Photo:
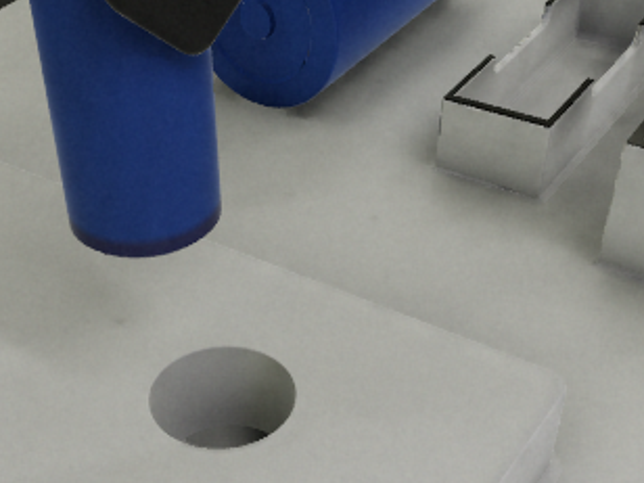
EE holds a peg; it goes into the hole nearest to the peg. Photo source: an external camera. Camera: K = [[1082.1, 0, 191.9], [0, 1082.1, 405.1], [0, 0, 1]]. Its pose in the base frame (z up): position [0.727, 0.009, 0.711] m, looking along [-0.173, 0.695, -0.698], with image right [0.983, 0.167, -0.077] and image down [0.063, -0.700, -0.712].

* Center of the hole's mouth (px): (221, 394)
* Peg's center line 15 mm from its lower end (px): (129, 82)
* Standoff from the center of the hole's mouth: 2.18 cm
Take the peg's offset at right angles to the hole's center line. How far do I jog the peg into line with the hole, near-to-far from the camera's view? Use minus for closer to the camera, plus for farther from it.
-5.3 mm
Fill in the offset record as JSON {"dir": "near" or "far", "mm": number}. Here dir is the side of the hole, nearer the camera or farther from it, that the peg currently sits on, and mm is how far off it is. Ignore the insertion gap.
{"dir": "far", "mm": 5.3}
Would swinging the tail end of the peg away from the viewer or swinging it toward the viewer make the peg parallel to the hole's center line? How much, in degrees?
1 degree toward
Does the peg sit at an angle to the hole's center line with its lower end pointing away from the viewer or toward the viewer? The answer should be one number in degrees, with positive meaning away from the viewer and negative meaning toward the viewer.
-1
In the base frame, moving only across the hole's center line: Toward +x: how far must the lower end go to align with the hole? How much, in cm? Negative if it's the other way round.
0.73
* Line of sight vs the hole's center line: 46 degrees
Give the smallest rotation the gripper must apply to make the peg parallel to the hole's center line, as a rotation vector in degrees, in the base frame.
[1, 0, 0]
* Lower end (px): (145, 216)
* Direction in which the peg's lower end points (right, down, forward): [0.07, 0.73, 0.68]
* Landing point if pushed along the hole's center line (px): (165, 369)
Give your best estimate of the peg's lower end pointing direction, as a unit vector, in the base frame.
[0.00, -0.02, -1.00]
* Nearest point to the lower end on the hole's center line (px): (209, 239)
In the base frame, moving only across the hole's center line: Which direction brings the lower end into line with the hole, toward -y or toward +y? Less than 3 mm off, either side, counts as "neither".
-y
